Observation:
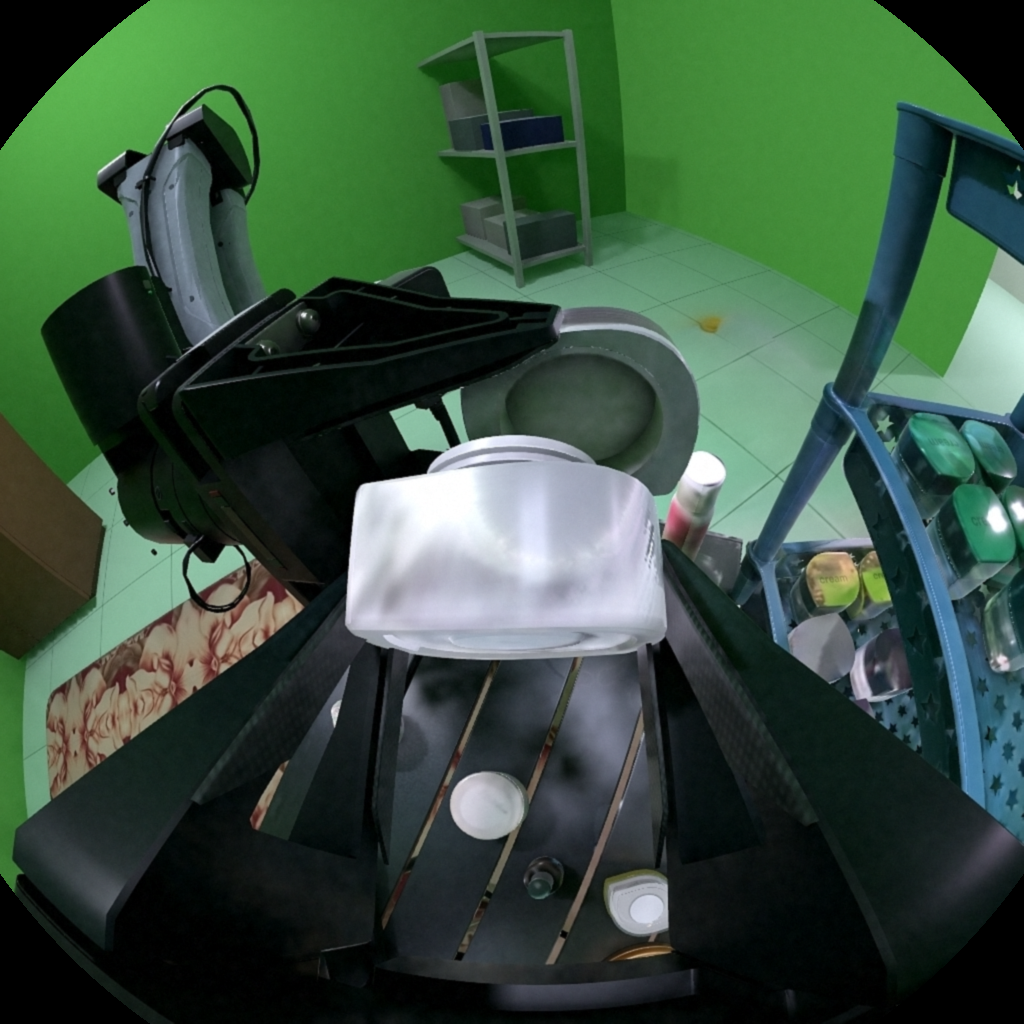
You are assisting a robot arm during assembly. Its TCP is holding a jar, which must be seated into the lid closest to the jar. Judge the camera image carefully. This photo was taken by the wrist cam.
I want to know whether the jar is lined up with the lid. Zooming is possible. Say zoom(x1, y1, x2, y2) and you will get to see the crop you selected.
zoom(370, 240, 870, 740)
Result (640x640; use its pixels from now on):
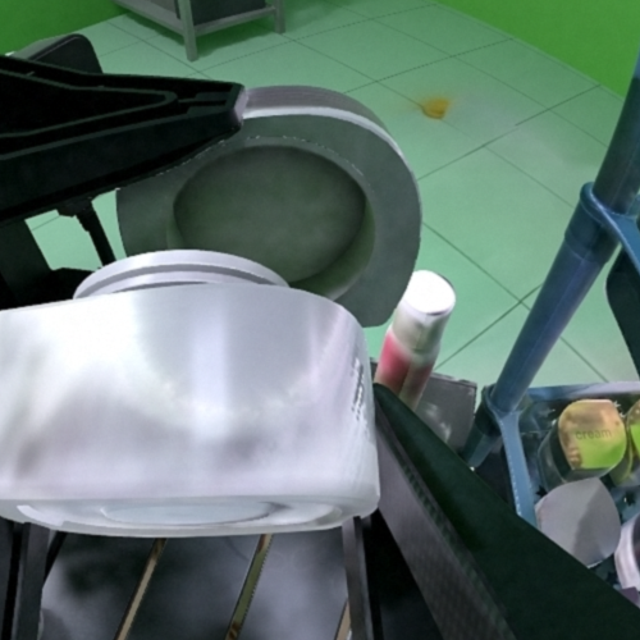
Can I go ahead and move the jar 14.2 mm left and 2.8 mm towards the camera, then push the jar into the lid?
No. That move goes the wrong way. Tilt the jar's back end 5 deg left and 20 deg towards the camera, pivoting on its leading end. Shift the jar 14.2 mm right and 2.8 mm towards the camera. Then slide it straight in.
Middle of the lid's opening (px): [271, 241]
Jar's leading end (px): [183, 313]
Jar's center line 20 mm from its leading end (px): [184, 434]
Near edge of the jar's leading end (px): [181, 249]
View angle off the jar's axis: 62 deg
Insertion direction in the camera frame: [0.10, -0.72, 0.69]
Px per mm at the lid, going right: 5.5
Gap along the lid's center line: 17.4 mm
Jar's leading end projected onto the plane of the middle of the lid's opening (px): [192, 249]
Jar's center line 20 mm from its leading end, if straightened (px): [169, 413]
